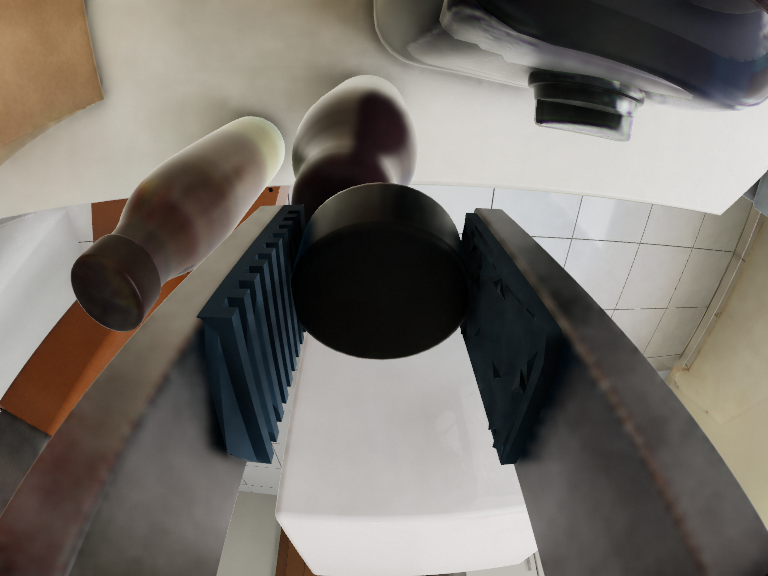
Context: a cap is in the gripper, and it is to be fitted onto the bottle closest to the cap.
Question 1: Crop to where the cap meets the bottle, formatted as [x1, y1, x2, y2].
[230, 80, 540, 390]
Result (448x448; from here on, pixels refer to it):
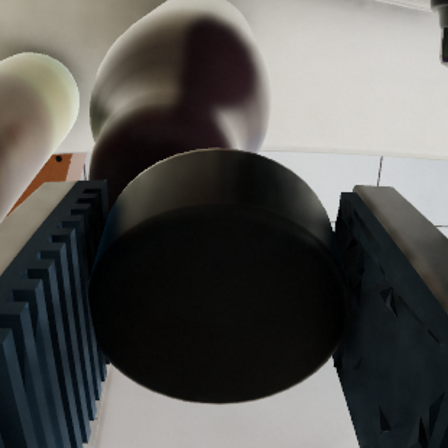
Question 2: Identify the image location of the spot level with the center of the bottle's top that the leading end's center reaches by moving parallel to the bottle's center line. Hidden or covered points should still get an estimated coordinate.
(218, 196)
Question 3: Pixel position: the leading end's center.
(218, 250)
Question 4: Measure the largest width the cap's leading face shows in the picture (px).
228 px
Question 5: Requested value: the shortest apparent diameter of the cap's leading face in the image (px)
185 px
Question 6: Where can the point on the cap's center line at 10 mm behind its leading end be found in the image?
(218, 297)
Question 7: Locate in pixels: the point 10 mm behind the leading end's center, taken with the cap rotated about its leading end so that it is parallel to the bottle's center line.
(218, 291)
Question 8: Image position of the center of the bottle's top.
(159, 195)
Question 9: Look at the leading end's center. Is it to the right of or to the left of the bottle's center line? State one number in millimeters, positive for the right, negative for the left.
9.8
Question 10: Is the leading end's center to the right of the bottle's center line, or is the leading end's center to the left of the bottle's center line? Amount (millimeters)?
right, 9.8 mm
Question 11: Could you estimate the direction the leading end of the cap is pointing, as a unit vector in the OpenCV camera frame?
[0.00, -0.66, 0.75]
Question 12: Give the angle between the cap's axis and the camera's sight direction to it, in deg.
36.0 deg
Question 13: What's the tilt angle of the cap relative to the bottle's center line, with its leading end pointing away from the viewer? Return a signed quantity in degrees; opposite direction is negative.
-6.1
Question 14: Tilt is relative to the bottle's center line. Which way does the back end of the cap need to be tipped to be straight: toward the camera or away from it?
The back end needs to be tipped toward the camera.
